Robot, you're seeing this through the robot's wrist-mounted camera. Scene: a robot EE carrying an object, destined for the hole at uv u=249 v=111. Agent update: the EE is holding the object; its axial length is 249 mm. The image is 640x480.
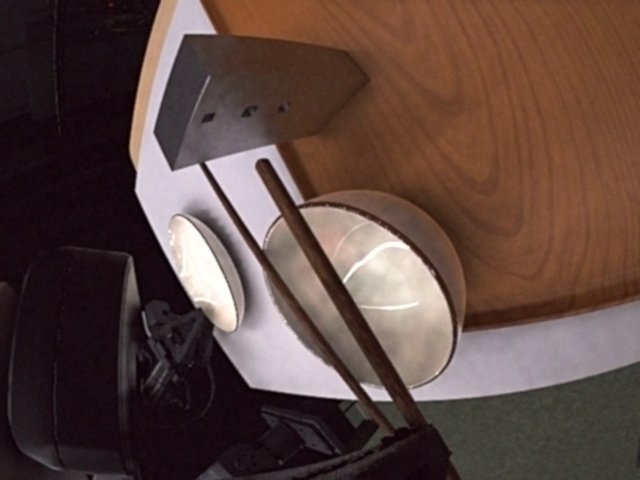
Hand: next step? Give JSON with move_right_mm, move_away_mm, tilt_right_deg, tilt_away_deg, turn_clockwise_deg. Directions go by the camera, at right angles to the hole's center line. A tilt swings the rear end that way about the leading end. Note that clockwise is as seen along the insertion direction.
{"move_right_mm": 7.5, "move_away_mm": -4.6, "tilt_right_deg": 1, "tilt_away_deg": 16, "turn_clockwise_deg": 0}

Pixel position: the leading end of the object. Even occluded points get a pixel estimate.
(261, 162)

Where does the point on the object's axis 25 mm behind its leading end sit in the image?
(287, 207)

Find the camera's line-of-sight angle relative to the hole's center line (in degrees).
61

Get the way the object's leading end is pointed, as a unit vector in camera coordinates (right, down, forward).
[-0.50, -0.82, 0.29]

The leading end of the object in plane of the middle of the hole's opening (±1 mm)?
No

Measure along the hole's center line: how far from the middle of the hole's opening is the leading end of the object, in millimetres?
22 mm

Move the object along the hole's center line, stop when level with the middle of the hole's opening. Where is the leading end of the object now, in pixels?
(237, 124)

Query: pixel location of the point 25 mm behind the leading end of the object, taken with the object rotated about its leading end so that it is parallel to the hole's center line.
(291, 211)
